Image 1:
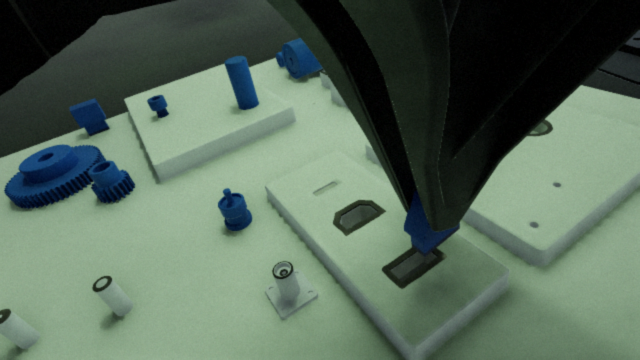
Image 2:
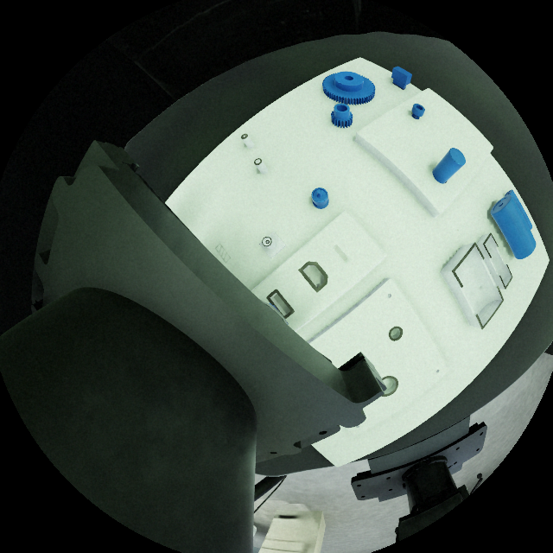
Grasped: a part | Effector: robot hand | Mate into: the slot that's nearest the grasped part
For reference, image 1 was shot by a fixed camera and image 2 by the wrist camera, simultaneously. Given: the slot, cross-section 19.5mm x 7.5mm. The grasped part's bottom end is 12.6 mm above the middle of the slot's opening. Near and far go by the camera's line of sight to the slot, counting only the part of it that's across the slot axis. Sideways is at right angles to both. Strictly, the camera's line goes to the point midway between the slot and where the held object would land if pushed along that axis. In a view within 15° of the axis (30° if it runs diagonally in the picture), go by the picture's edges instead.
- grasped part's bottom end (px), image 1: (435, 237)
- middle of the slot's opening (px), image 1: (413, 262)
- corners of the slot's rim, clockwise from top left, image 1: (388, 269), (424, 245), (438, 256), (402, 282)
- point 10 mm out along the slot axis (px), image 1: (413, 246)
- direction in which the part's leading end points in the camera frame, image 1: [0.24, 0.72, 0.65]
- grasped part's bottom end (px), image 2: (278, 317)
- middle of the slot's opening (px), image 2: (280, 304)
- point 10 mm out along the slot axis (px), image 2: (276, 306)
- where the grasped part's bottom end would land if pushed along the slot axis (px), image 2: (282, 314)
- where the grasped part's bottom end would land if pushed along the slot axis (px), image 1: (434, 258)
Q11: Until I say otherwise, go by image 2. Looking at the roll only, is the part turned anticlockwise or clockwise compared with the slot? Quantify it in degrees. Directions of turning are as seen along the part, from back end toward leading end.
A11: 1° anticlockwise
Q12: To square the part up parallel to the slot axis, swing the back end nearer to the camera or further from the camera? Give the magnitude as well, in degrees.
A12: 1° nearer
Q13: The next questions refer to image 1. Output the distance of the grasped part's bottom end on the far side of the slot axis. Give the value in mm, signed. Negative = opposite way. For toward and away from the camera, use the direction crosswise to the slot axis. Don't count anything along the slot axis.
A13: 3.0
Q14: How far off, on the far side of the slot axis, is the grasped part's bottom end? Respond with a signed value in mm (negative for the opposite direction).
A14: 3.0
